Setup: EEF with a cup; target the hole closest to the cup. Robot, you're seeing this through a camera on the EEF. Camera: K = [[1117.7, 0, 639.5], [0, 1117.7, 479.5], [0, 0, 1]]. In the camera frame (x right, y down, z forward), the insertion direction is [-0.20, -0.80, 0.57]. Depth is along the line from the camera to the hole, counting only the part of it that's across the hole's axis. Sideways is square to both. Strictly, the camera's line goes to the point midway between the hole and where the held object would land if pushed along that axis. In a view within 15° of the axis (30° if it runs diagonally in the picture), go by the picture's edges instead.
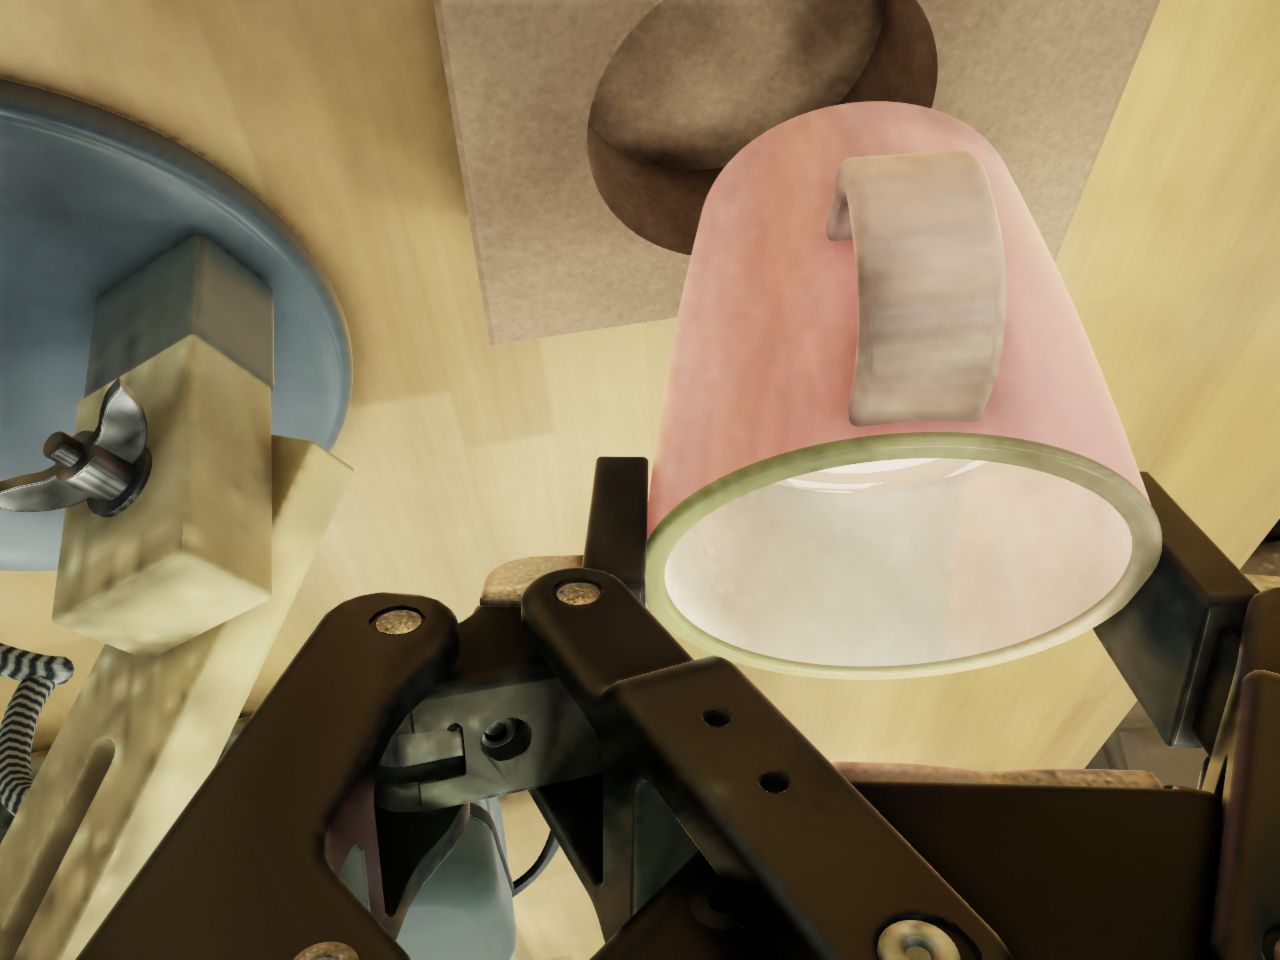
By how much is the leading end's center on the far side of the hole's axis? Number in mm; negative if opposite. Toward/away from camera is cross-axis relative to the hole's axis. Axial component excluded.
8.2
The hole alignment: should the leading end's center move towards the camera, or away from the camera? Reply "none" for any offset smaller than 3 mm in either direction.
Towards
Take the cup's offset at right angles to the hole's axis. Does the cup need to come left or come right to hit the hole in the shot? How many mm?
Left, 6.8 mm
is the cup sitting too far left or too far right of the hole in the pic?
too far right
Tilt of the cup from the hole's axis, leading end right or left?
Right
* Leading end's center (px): [852, 220]
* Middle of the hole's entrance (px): [763, 123]
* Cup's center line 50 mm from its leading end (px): [879, 479]
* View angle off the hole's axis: 40°
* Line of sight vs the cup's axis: 45°
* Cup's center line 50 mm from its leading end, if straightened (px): [963, 462]
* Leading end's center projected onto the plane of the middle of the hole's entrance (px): [815, 138]
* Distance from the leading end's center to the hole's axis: 10.7 mm
